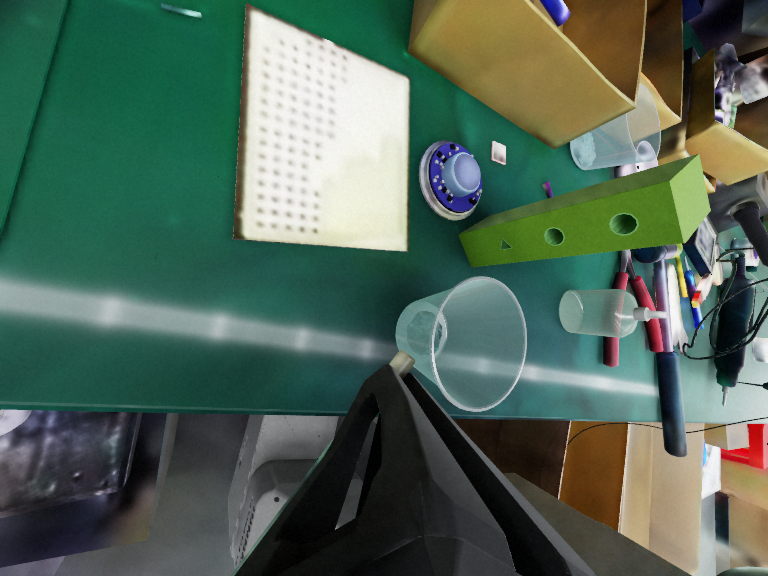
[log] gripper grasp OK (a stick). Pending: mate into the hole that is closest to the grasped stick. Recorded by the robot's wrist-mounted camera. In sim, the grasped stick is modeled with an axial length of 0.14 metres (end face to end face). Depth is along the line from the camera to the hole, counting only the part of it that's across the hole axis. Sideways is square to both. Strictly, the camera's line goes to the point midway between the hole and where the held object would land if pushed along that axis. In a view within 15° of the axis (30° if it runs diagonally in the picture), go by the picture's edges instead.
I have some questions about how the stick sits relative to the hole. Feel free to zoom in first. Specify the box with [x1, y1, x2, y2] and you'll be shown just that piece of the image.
[380, 190, 660, 470]
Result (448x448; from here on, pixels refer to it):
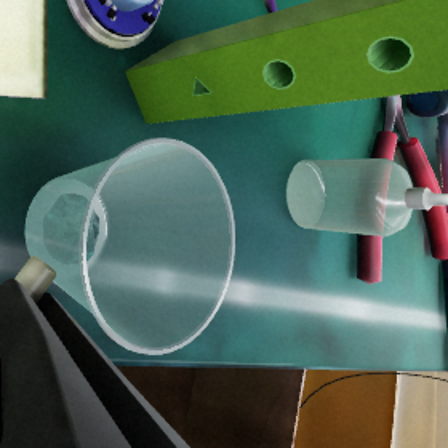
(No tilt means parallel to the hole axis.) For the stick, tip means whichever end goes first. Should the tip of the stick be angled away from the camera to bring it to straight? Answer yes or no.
yes
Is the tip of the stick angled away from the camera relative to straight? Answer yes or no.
no
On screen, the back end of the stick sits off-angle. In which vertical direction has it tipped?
Down
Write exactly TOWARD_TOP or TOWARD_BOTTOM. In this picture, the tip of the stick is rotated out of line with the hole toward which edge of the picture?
TOWARD_TOP
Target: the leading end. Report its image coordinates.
(45, 263)
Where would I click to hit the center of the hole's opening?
(278, 74)
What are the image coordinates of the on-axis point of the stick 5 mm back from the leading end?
(34, 279)
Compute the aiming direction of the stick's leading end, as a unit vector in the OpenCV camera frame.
[0.61, -0.77, 0.17]
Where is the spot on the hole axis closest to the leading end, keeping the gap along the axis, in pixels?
(41, 258)
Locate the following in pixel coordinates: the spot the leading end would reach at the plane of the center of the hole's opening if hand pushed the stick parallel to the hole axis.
(281, 77)
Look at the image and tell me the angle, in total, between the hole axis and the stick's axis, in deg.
25°
